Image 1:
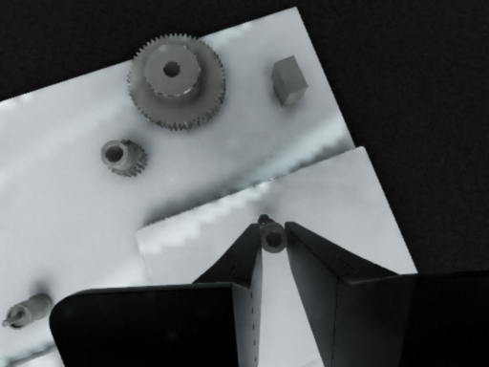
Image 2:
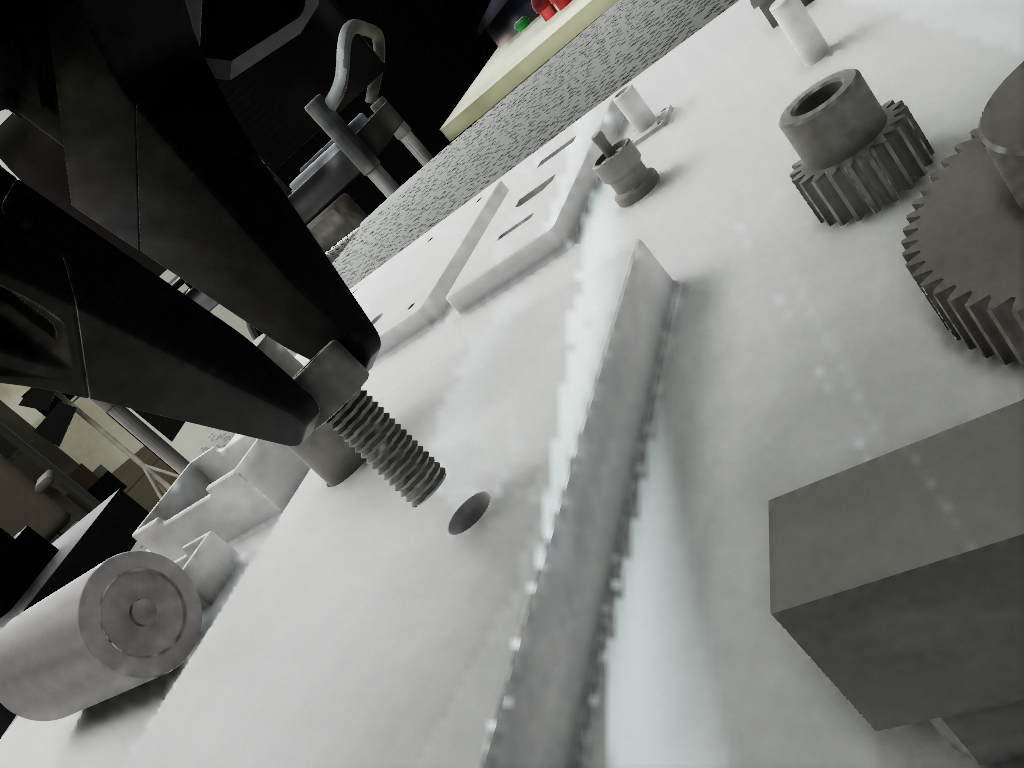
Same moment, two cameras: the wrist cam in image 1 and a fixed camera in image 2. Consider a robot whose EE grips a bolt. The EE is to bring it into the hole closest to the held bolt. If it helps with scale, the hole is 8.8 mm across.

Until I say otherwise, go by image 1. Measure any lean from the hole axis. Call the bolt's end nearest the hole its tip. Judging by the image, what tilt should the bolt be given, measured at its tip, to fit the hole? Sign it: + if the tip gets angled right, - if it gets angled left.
-3.4°

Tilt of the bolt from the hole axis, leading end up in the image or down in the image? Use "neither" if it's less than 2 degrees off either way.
up

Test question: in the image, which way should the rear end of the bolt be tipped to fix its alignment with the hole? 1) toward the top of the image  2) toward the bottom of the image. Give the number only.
1

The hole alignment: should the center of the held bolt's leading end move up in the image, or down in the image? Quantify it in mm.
up, 2.0 mm

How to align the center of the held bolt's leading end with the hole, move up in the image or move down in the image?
up
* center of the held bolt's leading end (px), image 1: (268, 225)
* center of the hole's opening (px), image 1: (265, 221)
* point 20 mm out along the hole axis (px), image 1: (270, 224)
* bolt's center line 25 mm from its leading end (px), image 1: (273, 237)
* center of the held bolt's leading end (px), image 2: (430, 489)
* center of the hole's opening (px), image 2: (468, 512)
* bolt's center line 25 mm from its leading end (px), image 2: (320, 381)
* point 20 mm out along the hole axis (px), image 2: (385, 430)
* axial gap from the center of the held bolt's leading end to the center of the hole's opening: 7.2 mm
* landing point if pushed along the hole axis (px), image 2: (459, 517)
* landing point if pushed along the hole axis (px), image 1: (267, 224)

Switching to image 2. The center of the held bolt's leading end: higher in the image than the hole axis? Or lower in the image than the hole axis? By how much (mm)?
lower, 1.7 mm

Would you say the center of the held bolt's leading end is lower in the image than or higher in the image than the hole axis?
lower
